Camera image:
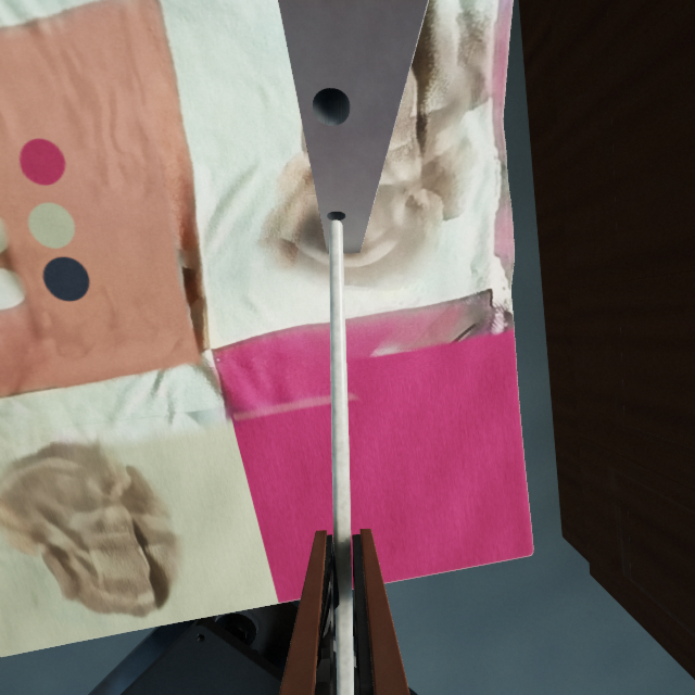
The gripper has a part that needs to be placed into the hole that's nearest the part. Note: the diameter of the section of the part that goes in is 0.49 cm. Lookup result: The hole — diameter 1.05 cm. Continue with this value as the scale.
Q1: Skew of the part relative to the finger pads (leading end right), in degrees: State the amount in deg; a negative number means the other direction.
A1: 0
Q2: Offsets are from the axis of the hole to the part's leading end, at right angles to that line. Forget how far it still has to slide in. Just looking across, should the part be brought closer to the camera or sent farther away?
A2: closer
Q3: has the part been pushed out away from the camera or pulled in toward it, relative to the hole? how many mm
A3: pushed out away from the camera, 9.2 mm
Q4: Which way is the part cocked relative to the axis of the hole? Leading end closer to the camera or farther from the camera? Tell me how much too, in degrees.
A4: 1 degree farther
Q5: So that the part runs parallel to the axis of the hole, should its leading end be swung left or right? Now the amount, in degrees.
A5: 1 degree left
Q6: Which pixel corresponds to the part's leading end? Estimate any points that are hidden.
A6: (335, 222)
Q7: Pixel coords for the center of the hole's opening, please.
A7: (331, 108)
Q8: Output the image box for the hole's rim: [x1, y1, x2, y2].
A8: [312, 88, 350, 125]
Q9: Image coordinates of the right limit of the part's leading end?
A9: (342, 222)
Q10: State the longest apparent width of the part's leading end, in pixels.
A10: 14
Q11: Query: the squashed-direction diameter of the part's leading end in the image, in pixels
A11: 7
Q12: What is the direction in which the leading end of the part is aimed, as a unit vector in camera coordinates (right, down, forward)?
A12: [-0.02, -1.00, -0.08]
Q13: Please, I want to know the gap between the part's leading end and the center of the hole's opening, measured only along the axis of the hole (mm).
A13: 26.2
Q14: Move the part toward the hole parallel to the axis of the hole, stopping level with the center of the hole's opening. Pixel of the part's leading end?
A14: (332, 136)
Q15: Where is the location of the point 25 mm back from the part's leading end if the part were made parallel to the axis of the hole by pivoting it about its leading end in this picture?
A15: (338, 298)
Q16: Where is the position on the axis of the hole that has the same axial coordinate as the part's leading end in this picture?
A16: (334, 207)
